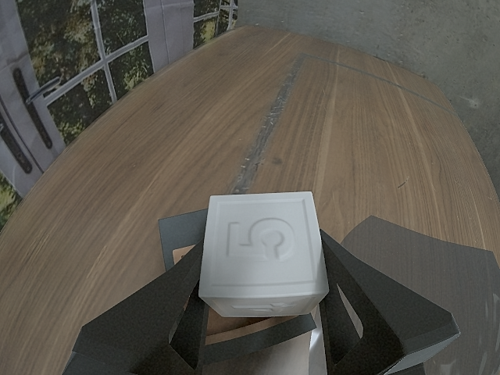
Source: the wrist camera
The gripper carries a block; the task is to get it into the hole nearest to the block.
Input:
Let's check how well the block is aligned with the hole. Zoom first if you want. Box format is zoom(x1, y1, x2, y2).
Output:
zoom(150, 115, 410, 375)
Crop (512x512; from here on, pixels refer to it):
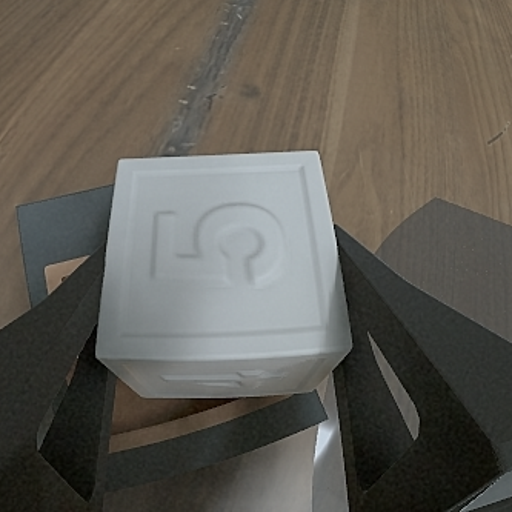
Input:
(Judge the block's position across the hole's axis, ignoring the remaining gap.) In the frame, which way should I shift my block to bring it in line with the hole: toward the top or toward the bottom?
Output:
bottom
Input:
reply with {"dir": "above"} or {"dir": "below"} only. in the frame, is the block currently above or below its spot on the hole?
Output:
{"dir": "above"}
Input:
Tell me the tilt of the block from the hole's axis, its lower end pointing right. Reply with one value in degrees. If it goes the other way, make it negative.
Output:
8
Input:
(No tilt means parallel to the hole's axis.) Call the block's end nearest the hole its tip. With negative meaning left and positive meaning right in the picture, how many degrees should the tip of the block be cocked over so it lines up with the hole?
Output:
-8°
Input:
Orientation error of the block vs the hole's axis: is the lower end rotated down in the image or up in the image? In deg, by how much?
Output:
3° down
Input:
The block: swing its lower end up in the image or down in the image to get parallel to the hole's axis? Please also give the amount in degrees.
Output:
3° up
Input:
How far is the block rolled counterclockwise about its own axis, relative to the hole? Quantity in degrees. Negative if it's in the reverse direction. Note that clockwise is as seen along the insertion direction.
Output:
-18
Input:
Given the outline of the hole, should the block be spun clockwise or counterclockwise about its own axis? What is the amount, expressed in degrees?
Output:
18° counterclockwise
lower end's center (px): [224, 319]
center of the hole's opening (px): [162, 333]
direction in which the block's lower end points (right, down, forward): [0.07, 0.65, 0.75]
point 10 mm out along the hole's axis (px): [161, 326]
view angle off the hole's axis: 13°
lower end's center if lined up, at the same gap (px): [161, 327]
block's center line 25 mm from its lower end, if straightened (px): [236, 294]
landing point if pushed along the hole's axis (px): [221, 326]
